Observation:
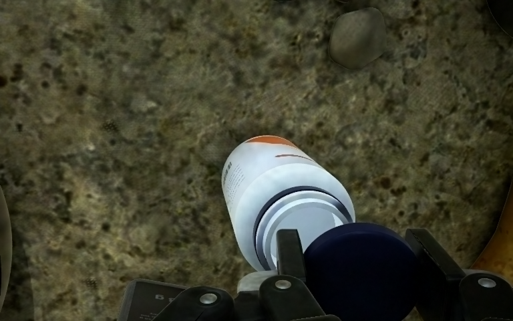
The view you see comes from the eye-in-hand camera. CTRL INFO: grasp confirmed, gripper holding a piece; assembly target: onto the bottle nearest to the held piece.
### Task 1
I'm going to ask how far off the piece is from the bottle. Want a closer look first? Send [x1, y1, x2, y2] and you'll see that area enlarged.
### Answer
[200, 91, 430, 321]
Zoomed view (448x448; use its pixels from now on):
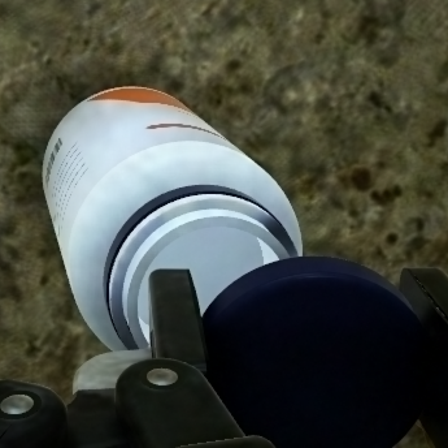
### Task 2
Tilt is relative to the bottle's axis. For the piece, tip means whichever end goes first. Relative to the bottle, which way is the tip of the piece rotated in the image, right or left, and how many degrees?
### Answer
Right, 8 degrees
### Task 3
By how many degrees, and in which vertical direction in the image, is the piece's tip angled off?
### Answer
8° up
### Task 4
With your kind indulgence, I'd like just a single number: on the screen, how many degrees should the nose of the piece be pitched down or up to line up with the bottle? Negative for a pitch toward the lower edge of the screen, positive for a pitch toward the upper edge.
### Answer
-8°
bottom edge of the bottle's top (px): (212, 383)
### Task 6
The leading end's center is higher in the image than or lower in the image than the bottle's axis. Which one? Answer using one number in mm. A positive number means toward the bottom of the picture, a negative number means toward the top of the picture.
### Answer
1.7
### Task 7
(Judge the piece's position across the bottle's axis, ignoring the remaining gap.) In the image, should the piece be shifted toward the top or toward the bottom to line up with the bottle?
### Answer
Toward the top
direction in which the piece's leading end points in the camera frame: [0.00, -0.34, 0.94]
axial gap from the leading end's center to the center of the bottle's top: 22.7 mm
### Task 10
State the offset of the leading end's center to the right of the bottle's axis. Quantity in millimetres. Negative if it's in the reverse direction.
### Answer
9.7
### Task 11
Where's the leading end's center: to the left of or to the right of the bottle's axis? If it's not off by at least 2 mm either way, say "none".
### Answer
right
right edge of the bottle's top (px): (299, 296)
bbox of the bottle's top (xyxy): [126, 216, 299, 383]
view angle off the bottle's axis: 26 degrees
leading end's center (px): (305, 359)
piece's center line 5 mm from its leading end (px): (310, 377)
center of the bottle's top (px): (214, 301)
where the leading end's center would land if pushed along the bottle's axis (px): (263, 307)
